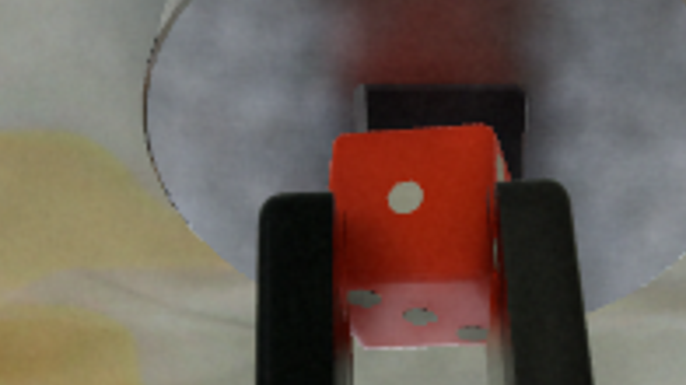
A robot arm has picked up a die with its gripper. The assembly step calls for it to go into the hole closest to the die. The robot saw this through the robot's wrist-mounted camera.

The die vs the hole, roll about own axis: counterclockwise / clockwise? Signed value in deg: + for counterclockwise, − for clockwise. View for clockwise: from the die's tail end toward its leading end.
+10.4
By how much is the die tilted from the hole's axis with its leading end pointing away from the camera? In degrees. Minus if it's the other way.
-14.7
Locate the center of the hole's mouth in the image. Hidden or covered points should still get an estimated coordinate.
[441, 146]
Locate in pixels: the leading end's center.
[429, 165]
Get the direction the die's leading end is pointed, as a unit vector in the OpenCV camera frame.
[0.05, -0.78, 0.62]
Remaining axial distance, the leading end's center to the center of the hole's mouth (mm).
2.3 mm
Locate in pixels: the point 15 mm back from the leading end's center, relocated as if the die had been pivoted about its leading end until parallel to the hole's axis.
[421, 287]
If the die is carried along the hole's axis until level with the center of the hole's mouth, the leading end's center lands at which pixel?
[430, 148]
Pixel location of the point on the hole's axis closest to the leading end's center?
[440, 163]
